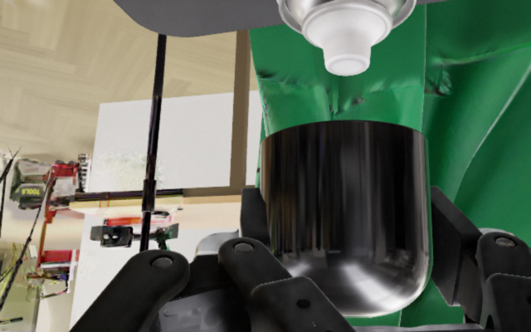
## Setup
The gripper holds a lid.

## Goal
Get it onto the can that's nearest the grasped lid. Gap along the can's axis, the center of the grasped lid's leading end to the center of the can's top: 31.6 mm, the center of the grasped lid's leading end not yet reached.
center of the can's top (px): (347, 67)
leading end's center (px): (342, 147)
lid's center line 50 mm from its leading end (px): (345, 306)
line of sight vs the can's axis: 64°
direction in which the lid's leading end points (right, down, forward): [0.02, -0.97, 0.25]
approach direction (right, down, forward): [0.03, -0.96, 0.27]
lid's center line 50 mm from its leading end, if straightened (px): (344, 306)
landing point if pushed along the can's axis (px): (340, 58)
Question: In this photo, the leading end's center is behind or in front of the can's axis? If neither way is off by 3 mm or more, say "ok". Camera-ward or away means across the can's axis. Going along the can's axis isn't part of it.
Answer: in front
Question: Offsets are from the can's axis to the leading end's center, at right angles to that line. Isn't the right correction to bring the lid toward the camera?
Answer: No
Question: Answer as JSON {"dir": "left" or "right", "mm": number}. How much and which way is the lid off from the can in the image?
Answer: {"dir": "left", "mm": 2}
